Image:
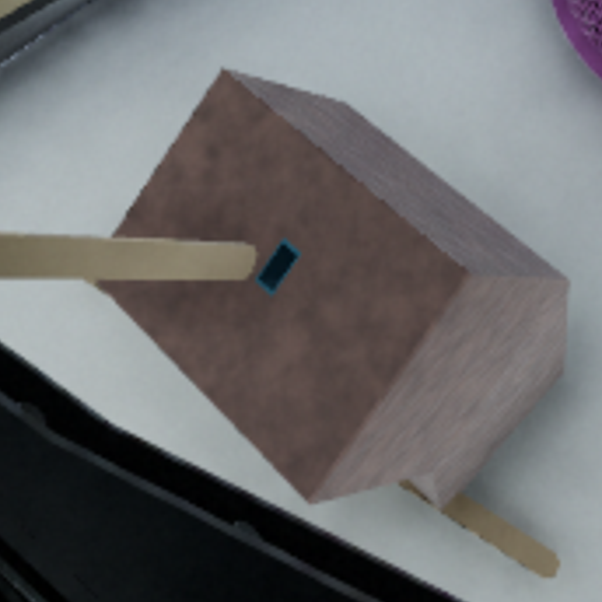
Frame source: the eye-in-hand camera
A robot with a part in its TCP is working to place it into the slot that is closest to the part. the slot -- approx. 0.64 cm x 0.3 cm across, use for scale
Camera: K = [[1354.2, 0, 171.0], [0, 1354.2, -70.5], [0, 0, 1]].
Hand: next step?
Roll the part 20 degrees clockwise, as seen from its tail end. Then slide it straight in.
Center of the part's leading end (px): (250, 261)
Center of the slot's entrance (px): (277, 267)
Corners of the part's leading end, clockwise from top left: (251, 243), (259, 246), (249, 279), (242, 276)
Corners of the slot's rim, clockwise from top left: (282, 242), (297, 255), (272, 291), (258, 278)
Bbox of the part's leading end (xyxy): [242, 243, 259, 279]
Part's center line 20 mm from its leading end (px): (173, 259)
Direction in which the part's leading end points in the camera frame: [0.53, 0.21, 0.82]
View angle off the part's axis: 29 degrees
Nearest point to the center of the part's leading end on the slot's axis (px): (248, 265)
